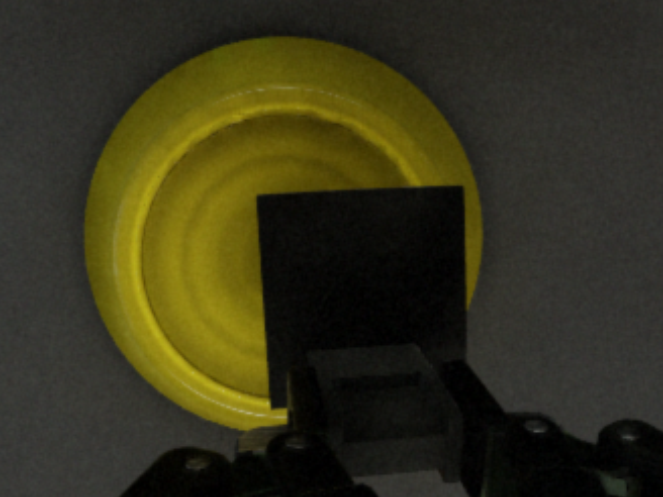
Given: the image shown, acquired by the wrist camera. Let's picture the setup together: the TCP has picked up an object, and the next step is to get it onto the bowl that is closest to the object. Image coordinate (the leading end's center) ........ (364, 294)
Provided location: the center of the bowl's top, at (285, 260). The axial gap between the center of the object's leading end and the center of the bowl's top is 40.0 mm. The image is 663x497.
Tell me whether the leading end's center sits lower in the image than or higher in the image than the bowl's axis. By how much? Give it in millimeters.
4.0 mm lower
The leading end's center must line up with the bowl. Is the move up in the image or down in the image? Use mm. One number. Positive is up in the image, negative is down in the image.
4.0
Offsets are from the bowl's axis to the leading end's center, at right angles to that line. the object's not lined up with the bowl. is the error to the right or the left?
to the right
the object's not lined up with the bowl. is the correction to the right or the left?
to the left
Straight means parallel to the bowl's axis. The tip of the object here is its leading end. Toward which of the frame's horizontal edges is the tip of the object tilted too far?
Toward the top edge
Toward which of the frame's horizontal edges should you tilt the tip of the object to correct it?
Toward the bottom edge
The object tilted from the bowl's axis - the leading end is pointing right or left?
Left
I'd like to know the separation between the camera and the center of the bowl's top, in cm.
23.3 cm
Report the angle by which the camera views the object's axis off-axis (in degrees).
18
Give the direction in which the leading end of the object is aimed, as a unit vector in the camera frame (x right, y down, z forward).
[-0.03, -0.31, 0.95]
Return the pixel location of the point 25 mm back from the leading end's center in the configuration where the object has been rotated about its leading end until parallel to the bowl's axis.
(376, 313)
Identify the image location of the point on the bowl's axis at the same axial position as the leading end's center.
(285, 280)
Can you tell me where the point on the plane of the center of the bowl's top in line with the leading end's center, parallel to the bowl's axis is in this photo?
(350, 272)
